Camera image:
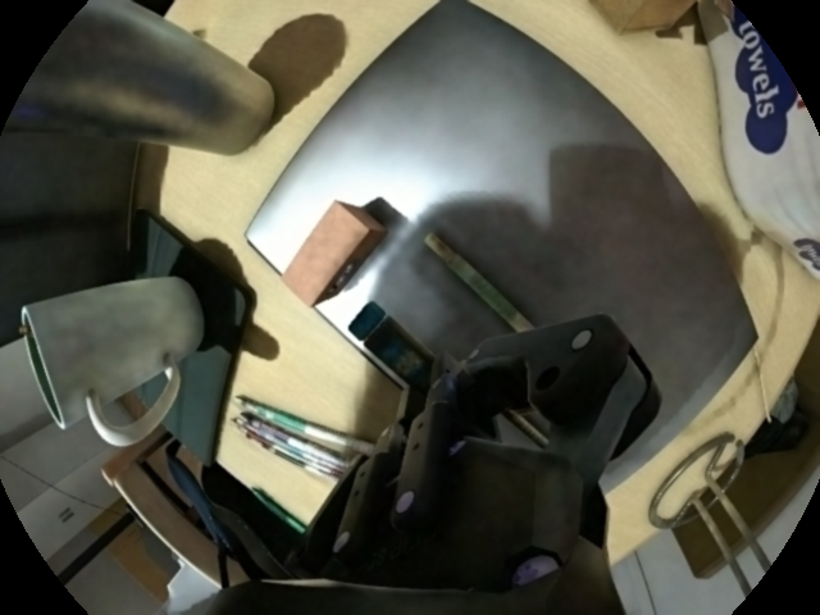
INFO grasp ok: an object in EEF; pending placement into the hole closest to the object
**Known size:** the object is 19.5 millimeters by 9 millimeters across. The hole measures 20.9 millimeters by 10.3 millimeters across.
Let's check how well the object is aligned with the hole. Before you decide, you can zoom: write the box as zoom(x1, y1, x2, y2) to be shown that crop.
zoom(260, 230, 450, 420)
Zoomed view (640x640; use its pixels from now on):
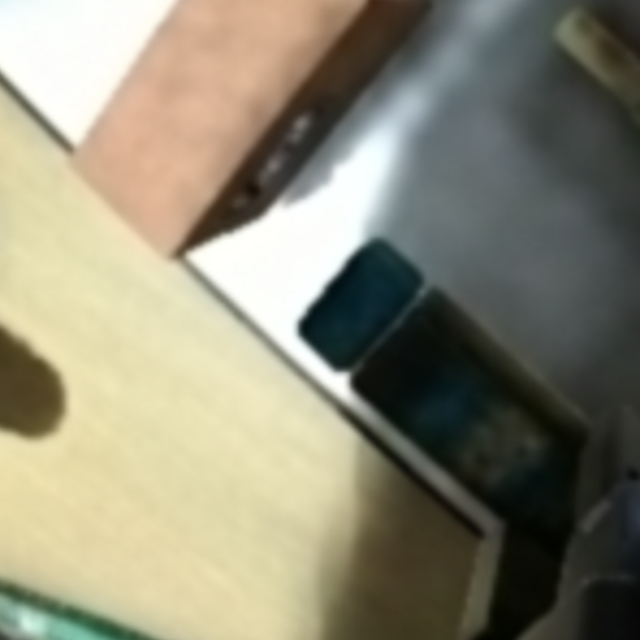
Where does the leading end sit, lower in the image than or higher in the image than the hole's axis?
lower
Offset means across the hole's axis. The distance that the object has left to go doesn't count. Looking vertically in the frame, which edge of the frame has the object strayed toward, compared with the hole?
The bottom edge
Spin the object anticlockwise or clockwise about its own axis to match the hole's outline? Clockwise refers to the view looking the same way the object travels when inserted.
clockwise
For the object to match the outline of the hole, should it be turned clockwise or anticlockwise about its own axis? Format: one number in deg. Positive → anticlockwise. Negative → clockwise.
-6
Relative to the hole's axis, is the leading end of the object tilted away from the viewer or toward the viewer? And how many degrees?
1° toward
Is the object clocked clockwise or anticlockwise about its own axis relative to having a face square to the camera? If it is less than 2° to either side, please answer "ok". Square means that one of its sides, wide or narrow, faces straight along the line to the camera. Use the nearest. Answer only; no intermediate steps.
anticlockwise
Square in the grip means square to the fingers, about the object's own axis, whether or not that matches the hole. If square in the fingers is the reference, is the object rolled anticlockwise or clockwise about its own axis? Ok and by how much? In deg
10° anticlockwise
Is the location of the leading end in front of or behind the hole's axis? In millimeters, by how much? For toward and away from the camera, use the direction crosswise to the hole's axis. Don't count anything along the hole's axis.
Unclear from this view: probably between 17 mm in front and 3 mm in front. A closer look or another angle would help.
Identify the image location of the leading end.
(331, 281)
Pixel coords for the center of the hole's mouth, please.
(277, 157)
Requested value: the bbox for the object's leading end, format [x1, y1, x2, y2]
[284, 228, 378, 333]
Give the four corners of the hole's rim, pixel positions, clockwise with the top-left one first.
(304, 110), (328, 105), (253, 200), (227, 211)
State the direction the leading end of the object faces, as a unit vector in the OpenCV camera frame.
[-0.74, -0.67, -0.03]
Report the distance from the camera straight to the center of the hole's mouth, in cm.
16.5 cm
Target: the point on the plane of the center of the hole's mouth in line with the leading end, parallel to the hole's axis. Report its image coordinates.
(232, 189)
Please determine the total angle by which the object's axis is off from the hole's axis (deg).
1
